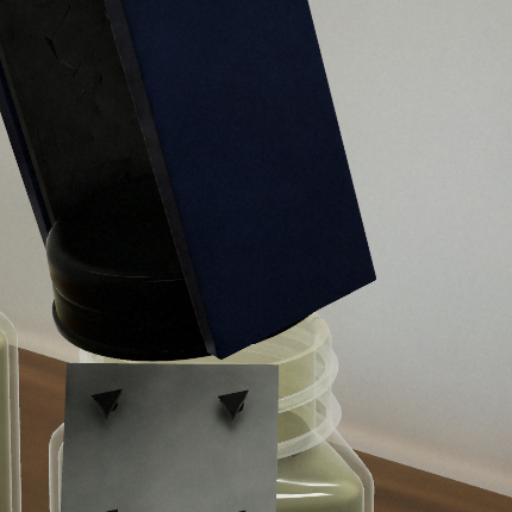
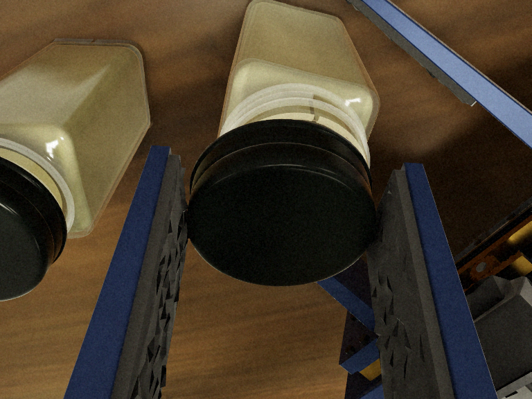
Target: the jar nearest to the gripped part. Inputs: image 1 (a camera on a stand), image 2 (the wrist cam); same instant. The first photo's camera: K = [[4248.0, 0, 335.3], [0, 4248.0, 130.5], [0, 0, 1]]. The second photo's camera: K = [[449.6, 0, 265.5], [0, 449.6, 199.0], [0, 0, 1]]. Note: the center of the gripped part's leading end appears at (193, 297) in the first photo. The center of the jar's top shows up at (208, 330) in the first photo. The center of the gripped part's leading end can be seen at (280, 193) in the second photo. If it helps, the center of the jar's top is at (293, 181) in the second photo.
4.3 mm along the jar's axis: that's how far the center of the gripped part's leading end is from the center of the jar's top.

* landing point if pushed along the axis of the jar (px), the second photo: (280, 183)
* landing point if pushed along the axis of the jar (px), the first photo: (194, 325)
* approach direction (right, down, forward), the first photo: [0.00, 0.95, 0.30]
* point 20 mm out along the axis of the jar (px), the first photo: (207, 200)
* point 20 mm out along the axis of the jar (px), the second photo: (296, 234)

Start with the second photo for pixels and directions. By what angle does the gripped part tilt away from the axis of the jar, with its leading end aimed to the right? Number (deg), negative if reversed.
0
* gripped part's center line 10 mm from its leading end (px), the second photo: (280, 225)
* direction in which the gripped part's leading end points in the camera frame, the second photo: [0.01, -0.70, 0.71]

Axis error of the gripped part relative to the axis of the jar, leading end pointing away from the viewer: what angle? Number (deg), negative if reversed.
-10

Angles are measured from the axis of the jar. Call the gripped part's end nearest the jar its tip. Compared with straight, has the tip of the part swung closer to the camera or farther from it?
closer
